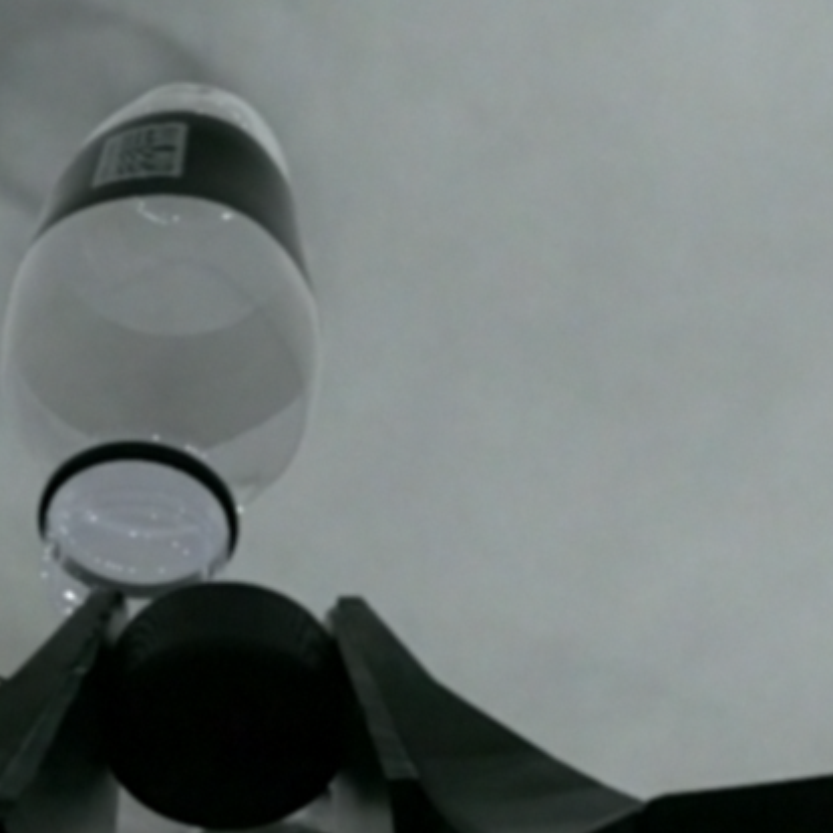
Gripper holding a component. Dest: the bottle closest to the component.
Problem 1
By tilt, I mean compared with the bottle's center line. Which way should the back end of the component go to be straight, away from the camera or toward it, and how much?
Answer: Away from the camera, 15 degrees.

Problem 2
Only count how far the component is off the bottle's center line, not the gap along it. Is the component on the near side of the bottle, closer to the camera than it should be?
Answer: Yes

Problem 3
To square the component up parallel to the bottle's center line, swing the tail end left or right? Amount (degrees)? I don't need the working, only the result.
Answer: 1° right
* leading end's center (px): [225, 679]
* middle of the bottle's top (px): [130, 595]
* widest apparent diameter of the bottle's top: 173 px
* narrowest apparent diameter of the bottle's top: 119 px
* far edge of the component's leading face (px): [216, 766]
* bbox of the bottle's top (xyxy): [44, 531, 217, 652]
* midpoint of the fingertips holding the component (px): [225, 580]
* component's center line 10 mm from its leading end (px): [224, 726]
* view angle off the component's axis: 35°
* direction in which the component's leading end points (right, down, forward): [-0.01, -0.36, 0.93]
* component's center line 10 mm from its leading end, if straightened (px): [224, 740]
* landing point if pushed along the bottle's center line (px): [227, 587]
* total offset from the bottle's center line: 14 mm
